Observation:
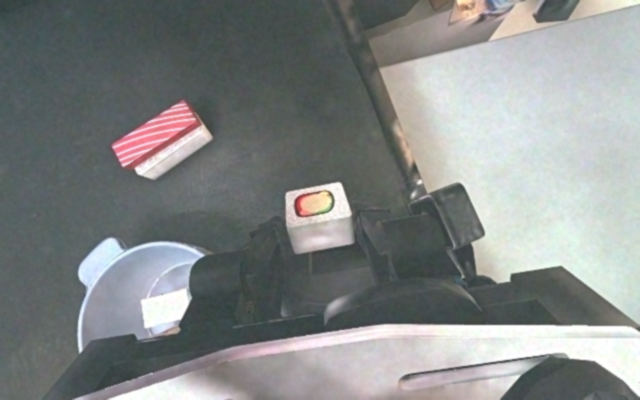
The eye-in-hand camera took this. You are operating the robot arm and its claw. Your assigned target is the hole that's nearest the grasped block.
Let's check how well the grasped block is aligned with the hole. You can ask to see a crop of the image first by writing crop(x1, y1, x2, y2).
crop(240, 110, 410, 280)
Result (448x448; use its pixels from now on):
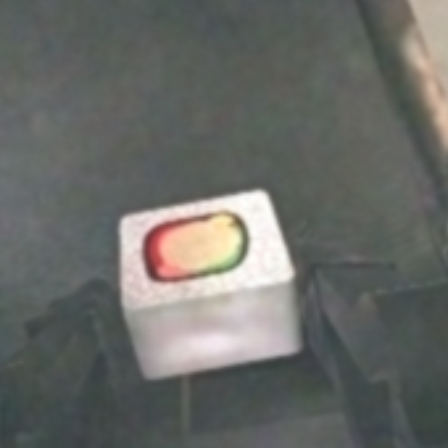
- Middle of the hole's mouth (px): [265, 372]
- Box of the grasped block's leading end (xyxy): [138, 255, 305, 383]
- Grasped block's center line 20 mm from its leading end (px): [201, 249]
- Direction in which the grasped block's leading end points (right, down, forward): [0.16, 0.81, 0.57]
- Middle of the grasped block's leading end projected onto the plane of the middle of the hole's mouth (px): [225, 368]
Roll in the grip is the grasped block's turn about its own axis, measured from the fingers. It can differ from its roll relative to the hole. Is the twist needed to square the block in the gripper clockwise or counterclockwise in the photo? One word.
clockwise
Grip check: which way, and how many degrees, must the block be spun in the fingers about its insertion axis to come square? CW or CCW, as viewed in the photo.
CW 3°
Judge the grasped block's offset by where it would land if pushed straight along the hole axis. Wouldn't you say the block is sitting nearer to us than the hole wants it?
No
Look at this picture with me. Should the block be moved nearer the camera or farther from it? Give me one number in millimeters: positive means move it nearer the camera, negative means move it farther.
+5.3 mm
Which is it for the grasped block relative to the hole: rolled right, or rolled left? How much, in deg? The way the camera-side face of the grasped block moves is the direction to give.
Right, 2 degrees
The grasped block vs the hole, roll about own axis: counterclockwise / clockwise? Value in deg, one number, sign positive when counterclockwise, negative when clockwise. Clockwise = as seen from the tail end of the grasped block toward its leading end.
2
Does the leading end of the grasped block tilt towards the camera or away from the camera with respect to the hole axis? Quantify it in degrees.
Away, 14 degrees
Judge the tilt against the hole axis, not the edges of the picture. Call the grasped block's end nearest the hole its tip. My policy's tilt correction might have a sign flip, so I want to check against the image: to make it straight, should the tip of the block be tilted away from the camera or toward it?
The tip should be tilted toward the camera.
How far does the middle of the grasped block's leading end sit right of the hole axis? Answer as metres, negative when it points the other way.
-0.0097
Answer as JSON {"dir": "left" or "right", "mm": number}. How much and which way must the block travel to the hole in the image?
{"dir": "right", "mm": 9.7}
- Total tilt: 14 degrees
